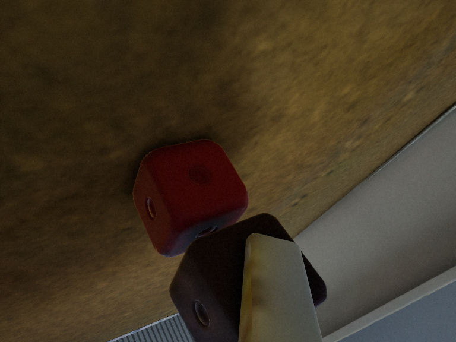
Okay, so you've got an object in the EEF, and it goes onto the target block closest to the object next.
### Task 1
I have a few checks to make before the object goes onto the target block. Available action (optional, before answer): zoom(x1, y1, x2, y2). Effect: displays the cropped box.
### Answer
zoom(80, 132, 290, 342)
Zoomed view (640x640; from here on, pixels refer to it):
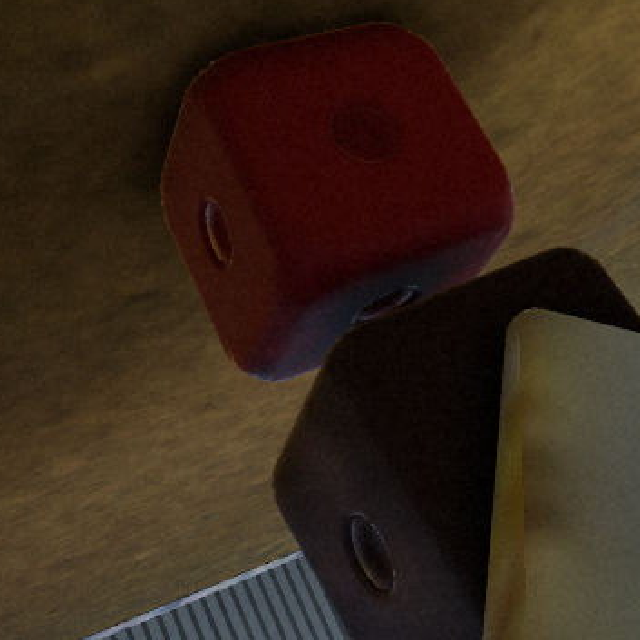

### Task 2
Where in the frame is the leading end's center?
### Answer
(416, 355)

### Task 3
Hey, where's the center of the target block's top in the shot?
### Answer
(386, 307)

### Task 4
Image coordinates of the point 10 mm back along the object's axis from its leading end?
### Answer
(462, 426)

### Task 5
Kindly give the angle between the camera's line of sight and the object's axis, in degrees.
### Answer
73

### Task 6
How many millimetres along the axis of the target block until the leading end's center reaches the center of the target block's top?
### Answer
9.2 mm

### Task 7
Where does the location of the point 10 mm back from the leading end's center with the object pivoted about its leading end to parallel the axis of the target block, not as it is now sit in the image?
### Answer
(455, 431)

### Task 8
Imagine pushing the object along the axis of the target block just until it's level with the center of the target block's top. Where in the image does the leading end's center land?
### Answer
(381, 289)

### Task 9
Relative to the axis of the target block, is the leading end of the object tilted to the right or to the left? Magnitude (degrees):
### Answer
5 degrees left

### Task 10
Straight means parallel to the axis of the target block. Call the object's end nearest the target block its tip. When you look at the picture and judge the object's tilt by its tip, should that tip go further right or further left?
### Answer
The tip should go further right.

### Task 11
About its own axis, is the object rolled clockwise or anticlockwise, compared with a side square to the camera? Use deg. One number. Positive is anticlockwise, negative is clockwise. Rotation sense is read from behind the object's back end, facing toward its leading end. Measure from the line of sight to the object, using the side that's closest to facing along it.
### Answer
-31

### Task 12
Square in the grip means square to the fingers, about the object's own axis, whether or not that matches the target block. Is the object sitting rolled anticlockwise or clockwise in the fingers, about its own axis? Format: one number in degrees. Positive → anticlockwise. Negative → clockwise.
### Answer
1

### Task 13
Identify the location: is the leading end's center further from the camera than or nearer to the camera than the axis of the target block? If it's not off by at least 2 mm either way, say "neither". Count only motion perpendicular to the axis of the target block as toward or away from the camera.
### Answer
Nearer

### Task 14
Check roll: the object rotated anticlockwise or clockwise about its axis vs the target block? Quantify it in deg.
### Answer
1 degree clockwise

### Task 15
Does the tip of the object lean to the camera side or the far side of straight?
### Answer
It leans to the far side, by 3°.
